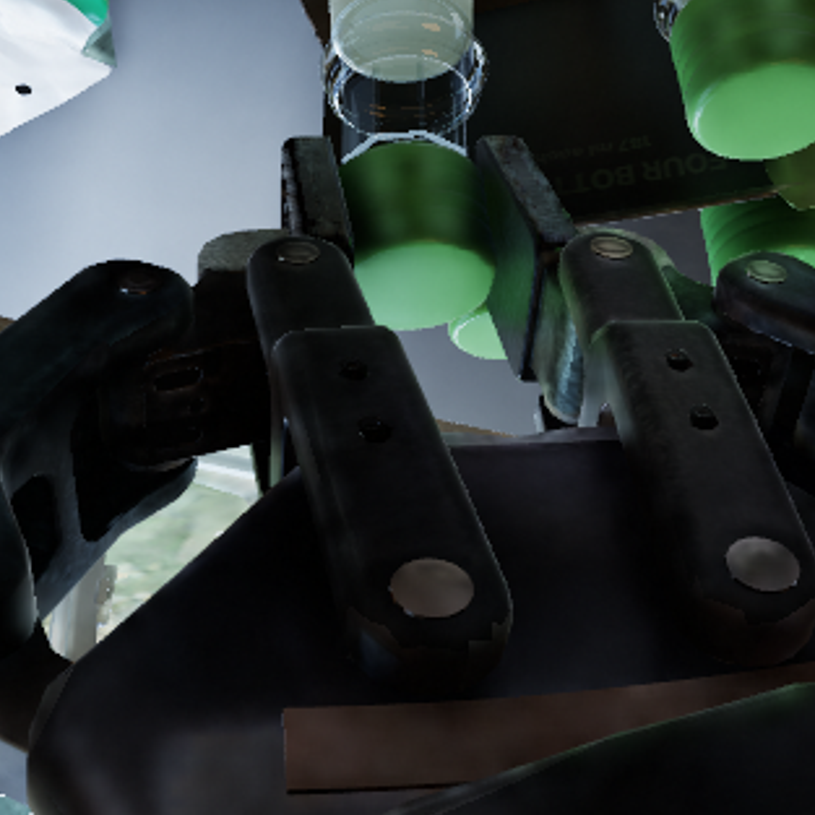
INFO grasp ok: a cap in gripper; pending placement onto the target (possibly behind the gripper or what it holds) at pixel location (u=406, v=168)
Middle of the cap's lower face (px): [403, 192]
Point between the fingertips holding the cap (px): [400, 194]
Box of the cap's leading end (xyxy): [320, 138, 484, 241]
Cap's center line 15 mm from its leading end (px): [413, 273]
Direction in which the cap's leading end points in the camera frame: [-0.01, -0.79, 0.62]
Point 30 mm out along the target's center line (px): [410, 342]
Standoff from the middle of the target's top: 0.0045 m
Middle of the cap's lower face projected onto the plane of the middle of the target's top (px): [402, 168]
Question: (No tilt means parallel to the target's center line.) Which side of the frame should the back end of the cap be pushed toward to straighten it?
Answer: Left
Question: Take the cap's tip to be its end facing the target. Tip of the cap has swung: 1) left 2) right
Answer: 1
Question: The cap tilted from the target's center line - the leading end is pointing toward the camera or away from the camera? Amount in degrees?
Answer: Away, 4.1 deg
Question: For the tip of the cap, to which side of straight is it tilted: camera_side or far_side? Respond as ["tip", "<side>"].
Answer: ["tip", "far_side"]
